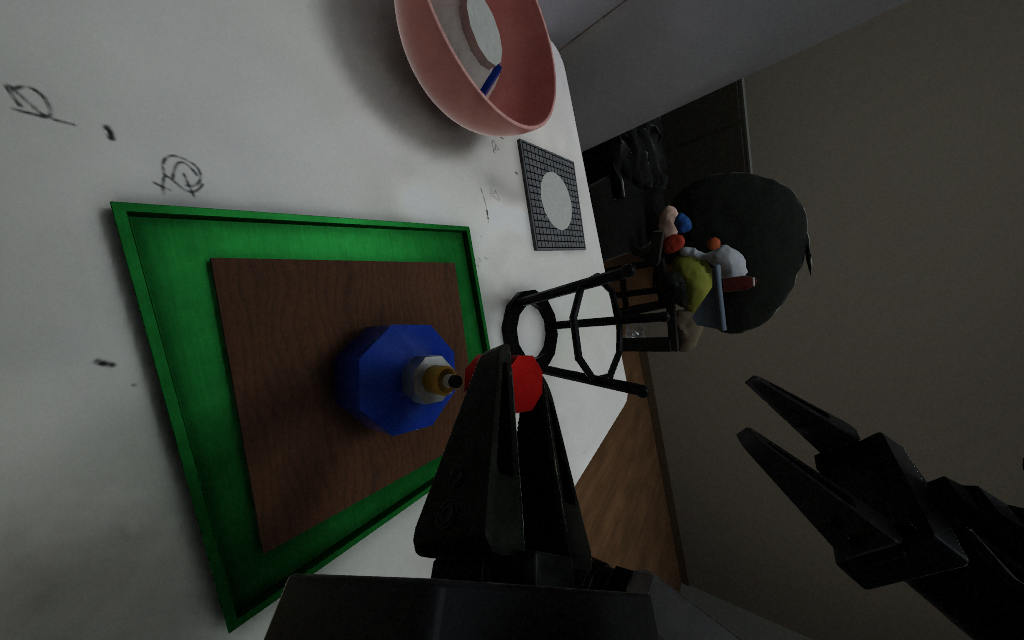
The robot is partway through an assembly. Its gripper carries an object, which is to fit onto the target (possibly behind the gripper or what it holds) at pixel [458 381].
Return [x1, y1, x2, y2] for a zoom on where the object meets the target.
[420, 310, 540, 430]
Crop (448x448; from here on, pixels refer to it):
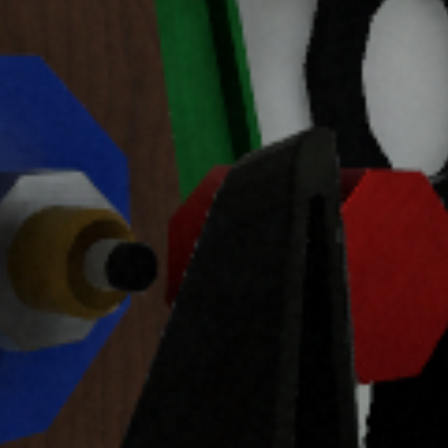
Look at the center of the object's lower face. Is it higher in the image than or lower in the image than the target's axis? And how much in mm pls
higher, 2.6 mm
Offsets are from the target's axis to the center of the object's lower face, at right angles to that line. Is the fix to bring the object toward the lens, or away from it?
Toward the lens, 2.0 mm.
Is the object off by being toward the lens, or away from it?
Away from the lens, 2.0 mm.
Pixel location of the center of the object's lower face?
(238, 258)
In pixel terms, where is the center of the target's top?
(143, 268)
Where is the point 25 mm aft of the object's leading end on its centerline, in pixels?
(382, 272)
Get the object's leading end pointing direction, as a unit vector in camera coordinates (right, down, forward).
[-0.73, 0.06, 0.68]
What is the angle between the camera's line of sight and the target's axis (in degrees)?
40 deg
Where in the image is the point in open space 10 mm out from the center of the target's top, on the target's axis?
(192, 273)
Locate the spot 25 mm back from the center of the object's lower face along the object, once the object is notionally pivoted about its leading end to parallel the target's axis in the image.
(386, 271)
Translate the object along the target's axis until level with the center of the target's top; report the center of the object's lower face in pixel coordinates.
(157, 250)
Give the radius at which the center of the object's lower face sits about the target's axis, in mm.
3.2 mm
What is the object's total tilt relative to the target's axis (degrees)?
2 deg
